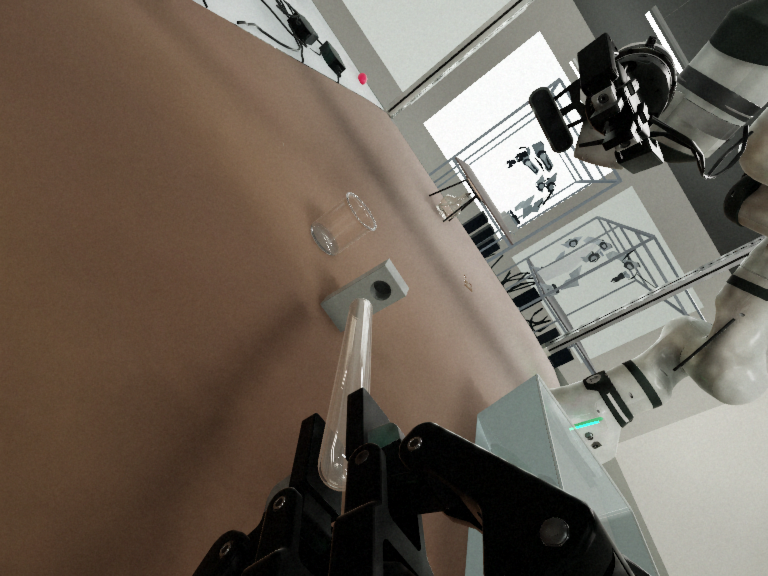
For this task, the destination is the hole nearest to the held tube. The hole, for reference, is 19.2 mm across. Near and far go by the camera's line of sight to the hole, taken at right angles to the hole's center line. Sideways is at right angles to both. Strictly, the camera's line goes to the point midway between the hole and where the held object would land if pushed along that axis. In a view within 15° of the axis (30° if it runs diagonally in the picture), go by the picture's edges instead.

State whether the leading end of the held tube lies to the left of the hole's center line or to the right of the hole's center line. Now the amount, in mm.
Left, 6.7 mm
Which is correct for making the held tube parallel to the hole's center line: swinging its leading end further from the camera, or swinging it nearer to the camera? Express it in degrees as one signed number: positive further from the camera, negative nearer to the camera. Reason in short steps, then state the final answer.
If it were straight, the held tube would be seen about 28° from end-on
It's seen about 19° from end-on
Its tail end leans 28 - 19 = 9° nearer to the camera, so its leading end points further from the camera
So: -9
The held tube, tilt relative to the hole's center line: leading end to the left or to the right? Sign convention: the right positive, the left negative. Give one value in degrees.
-8
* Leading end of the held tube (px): [360, 308]
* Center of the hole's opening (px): [380, 290]
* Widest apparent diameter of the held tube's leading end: 23 px
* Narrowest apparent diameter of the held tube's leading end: 22 px
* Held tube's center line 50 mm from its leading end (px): [358, 333]
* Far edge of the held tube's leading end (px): [355, 318]
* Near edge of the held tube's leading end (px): [366, 298]
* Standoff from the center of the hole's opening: 52.6 mm
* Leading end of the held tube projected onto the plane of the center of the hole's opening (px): [375, 285]
